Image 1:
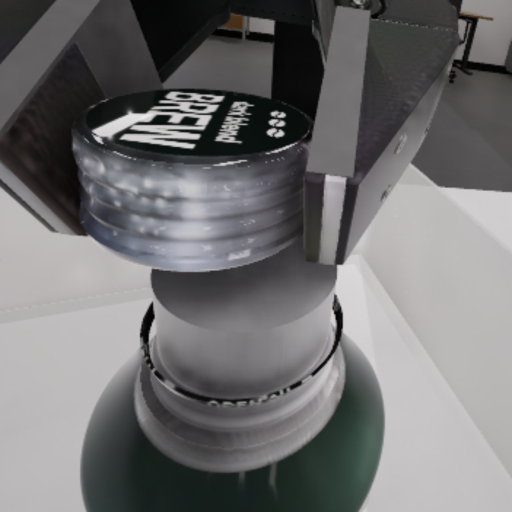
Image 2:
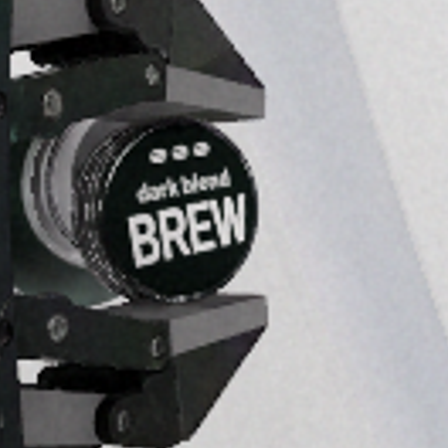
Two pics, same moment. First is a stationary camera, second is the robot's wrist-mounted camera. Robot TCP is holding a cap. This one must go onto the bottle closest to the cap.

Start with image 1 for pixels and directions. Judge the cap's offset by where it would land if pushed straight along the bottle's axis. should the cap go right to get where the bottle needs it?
yes

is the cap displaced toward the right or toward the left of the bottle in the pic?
toward the left

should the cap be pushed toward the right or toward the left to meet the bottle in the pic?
toward the right

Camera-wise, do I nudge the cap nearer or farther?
nearer
